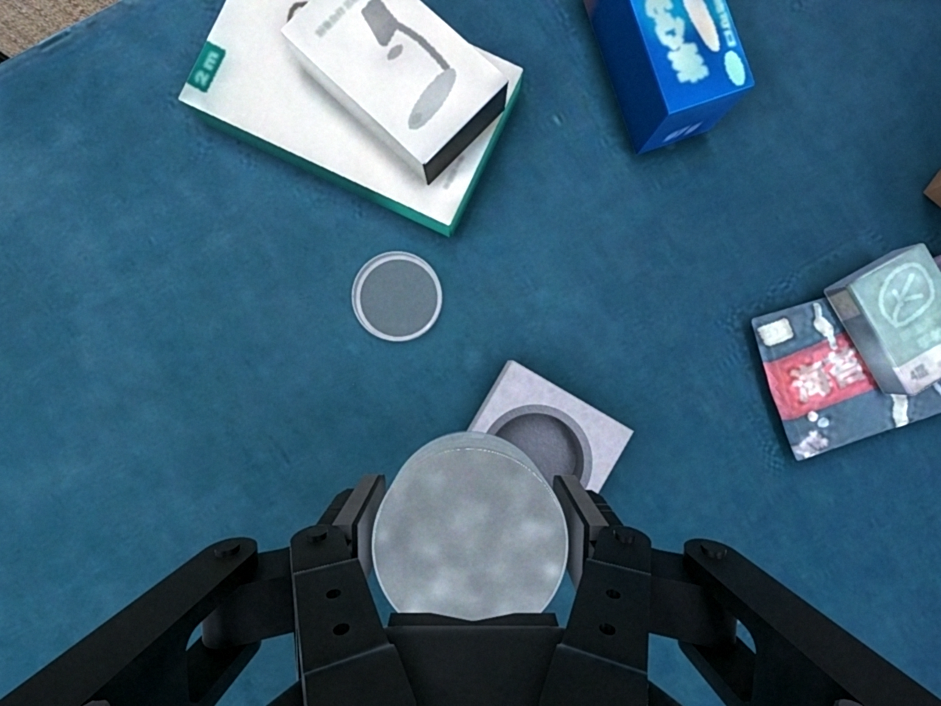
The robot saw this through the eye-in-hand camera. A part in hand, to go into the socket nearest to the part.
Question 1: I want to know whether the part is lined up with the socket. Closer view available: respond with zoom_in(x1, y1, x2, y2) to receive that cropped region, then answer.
zoom_in(190, 240, 590, 640)
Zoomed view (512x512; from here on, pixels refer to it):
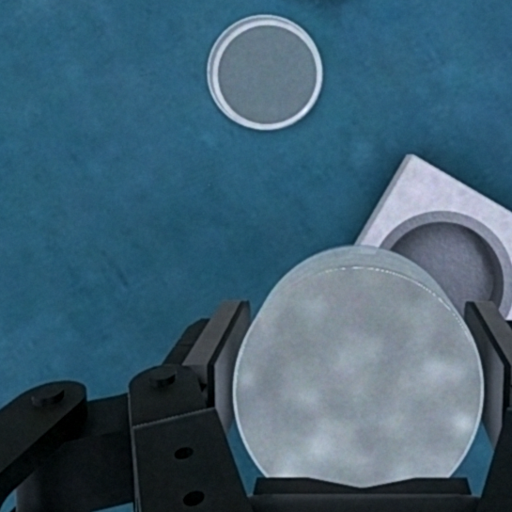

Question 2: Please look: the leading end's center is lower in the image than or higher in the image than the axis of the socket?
higher

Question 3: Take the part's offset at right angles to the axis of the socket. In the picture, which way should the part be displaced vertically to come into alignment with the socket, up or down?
Down

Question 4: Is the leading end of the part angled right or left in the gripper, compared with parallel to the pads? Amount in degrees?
left, 0.3 degrees

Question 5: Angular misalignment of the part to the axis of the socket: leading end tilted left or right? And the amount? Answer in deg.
left, 1.0 degrees

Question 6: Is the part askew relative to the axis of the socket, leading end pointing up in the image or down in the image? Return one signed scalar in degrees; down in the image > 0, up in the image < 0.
-0.2

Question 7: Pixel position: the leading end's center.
x=357, y=343

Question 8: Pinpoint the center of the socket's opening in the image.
x=441, y=283

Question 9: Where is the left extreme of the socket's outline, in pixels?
x=379, y=283

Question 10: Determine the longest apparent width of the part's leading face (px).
199 px

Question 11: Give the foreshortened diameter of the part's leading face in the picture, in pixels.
196 px

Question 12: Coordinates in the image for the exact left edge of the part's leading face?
x=258, y=344

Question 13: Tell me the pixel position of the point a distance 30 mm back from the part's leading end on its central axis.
x=358, y=390

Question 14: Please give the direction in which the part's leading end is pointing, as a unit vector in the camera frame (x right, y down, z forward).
[-0.02, 0.02, 1.00]

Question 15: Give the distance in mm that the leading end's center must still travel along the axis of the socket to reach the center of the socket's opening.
97.4 mm

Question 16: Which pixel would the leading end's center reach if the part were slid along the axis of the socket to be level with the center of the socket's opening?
x=357, y=270

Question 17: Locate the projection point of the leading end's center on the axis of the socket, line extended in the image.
x=495, y=366

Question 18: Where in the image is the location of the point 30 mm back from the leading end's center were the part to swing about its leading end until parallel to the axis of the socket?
x=356, y=390
